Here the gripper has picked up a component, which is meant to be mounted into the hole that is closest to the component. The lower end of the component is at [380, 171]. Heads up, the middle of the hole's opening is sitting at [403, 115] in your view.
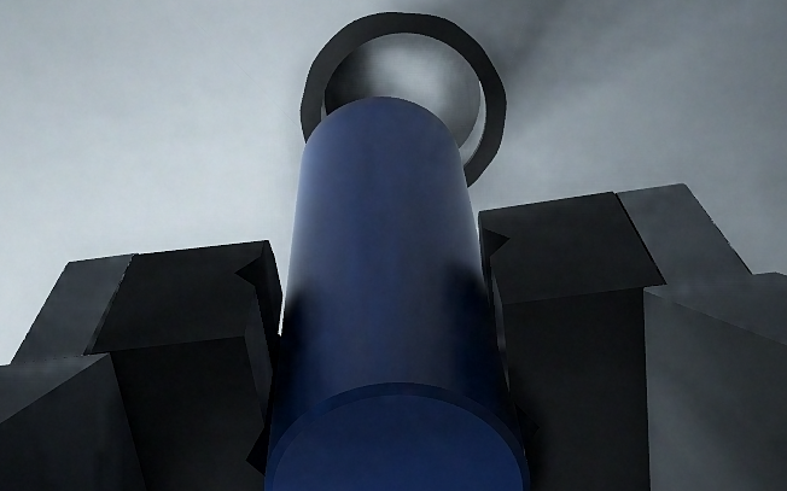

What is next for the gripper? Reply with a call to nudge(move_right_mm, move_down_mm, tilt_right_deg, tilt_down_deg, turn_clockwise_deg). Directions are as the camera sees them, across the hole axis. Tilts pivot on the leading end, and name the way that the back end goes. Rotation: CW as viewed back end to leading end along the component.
nudge(2.4, -3.5, -1, -7, 0)
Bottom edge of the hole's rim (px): [402, 194]
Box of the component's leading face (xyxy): [300, 94, 461, 242]
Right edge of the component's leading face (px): [461, 171]
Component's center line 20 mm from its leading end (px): [385, 265]
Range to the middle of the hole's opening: 12.0 cm
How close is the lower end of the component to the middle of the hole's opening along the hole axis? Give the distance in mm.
Hard to tell when looking along the axis: probably 1 to 14 mm. A look from the side would help.
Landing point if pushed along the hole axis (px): [380, 146]
